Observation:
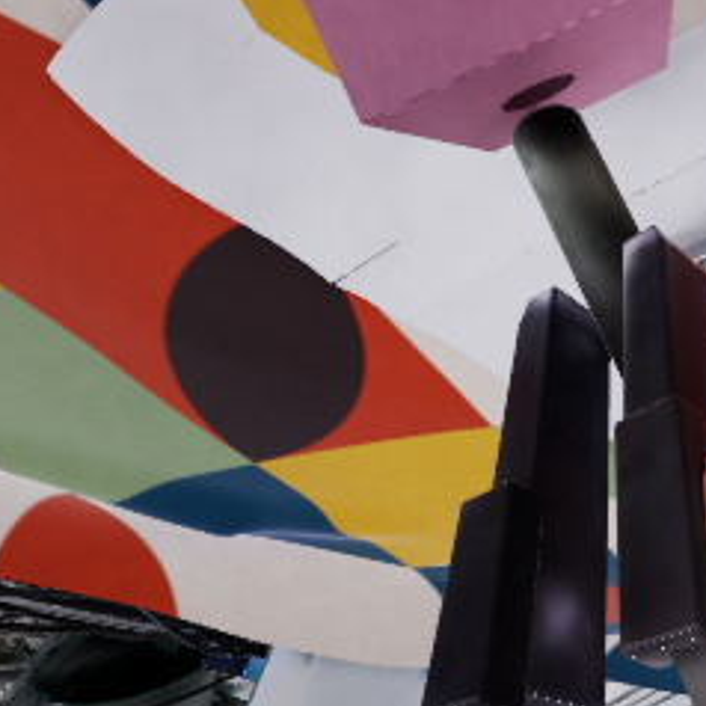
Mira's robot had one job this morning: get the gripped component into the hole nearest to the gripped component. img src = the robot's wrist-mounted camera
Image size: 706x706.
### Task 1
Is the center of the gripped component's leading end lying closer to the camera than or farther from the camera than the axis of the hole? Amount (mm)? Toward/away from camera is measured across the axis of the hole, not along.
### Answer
Can't tell exactly from this view: probably between 0 mm and 12 mm farther. A closer look or another angle would help.
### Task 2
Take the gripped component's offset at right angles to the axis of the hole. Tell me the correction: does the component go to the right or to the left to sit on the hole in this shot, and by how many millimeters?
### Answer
To the right, 2 millimeters
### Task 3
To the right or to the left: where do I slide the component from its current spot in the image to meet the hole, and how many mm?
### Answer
To the right, 2 mm
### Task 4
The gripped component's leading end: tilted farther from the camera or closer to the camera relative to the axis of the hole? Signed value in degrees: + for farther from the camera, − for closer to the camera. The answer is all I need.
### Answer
12
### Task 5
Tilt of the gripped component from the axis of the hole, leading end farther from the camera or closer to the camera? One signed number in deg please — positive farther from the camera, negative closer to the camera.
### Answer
12
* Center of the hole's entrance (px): x=538, y=93
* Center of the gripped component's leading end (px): x=538, y=113
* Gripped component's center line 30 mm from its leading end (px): x=601, y=241
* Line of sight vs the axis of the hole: 77 deg
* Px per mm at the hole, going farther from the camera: 1.1
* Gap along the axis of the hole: 3 mm
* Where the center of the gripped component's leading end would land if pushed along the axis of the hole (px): x=532, y=99
